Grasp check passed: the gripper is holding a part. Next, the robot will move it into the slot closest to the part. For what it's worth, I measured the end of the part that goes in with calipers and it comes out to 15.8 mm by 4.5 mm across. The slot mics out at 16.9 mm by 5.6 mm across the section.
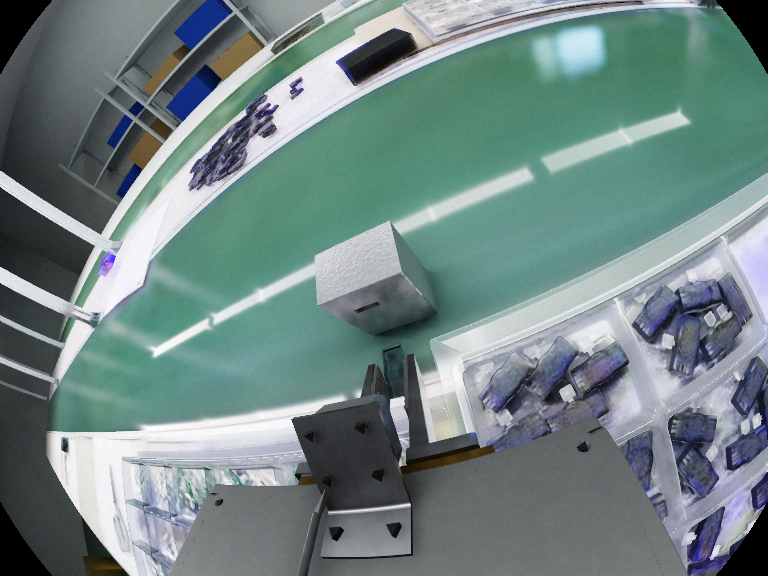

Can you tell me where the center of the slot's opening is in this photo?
[367, 307]

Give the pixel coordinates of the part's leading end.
[392, 347]

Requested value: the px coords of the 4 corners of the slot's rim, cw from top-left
[353, 310], [377, 301], [381, 304], [357, 313]

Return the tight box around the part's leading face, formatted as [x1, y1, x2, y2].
[380, 342, 404, 351]

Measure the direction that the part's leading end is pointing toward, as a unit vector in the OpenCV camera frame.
[-0.17, -0.85, 0.50]

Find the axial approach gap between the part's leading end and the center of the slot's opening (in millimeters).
22.4

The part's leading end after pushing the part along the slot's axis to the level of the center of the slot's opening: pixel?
[386, 316]

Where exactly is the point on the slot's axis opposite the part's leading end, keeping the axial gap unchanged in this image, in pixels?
[372, 341]

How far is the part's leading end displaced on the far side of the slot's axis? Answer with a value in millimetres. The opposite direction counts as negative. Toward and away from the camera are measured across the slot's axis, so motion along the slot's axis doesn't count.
17.8

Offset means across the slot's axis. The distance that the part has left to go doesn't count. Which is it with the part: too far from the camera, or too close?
Too far from the camera, 17.8 mm.

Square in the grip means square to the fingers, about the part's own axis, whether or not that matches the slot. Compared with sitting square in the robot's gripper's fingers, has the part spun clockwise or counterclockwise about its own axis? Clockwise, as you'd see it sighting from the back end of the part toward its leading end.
Counterclockwise
